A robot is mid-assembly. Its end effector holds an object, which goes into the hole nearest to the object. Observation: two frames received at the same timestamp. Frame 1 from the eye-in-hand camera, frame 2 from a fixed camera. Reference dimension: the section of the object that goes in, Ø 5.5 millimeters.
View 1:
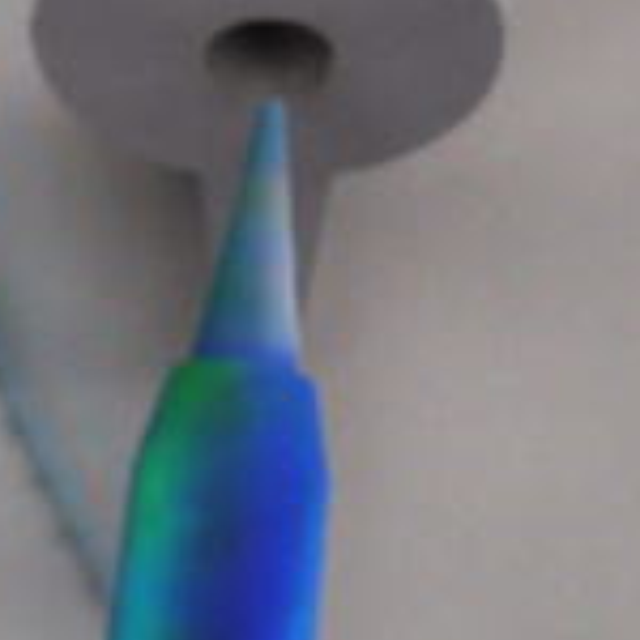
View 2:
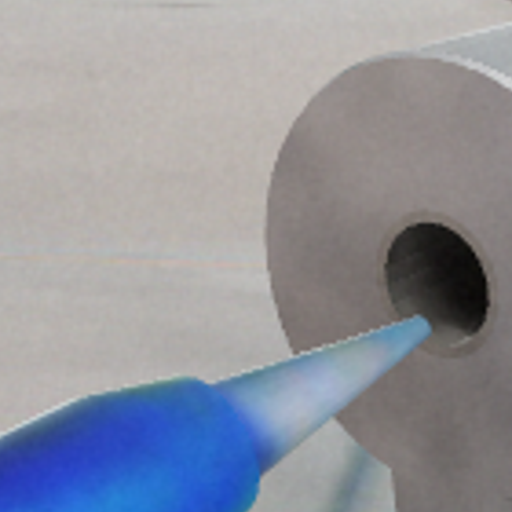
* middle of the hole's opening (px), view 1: (269, 59)
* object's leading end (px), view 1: (271, 106)
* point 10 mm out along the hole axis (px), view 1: (267, 195)
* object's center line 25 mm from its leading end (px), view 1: (229, 489)
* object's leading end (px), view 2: (421, 327)
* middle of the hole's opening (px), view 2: (436, 285)
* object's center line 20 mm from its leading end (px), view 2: (184, 457)
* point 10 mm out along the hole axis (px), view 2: (336, 330)
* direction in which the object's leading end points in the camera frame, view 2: [0.62, -0.35, 0.71]
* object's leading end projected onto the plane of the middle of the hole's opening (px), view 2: (440, 318)
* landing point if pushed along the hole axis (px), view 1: (272, 80)
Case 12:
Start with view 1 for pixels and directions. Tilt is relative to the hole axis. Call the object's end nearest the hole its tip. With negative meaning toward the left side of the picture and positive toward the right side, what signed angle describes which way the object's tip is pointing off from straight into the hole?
+5°
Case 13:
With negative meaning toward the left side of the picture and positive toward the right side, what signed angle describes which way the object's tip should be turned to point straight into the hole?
-5°
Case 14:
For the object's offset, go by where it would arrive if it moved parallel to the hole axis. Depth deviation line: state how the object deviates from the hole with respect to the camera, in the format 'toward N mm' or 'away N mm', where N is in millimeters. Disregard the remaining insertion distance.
away 2.3 mm
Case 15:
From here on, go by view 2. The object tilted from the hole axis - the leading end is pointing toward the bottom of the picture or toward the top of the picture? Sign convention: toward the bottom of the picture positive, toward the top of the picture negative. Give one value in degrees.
-3
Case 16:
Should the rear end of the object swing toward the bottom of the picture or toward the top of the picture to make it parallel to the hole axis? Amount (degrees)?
up, 3°
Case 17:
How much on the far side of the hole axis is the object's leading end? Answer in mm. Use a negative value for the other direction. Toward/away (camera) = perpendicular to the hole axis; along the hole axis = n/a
0.9
